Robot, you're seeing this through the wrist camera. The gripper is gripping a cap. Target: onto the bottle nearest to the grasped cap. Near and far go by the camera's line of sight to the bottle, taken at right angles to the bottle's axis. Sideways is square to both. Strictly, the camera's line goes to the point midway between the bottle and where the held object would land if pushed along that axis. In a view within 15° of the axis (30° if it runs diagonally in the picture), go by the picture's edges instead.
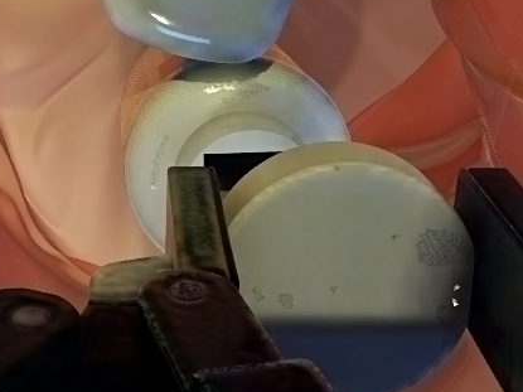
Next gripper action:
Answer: Move the cap 0.007 m left and 0.009 m farther from the camera. Then slide it straight on.
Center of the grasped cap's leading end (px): (328, 261)
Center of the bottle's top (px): (251, 197)
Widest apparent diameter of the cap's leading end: 254 px
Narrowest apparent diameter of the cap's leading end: 229 px
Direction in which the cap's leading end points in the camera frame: [0.05, -0.28, 0.96]
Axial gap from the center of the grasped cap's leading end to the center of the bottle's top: 0.069 m
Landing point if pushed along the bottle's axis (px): (263, 150)
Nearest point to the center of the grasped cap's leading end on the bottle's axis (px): (310, 325)
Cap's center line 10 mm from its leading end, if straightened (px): (342, 284)
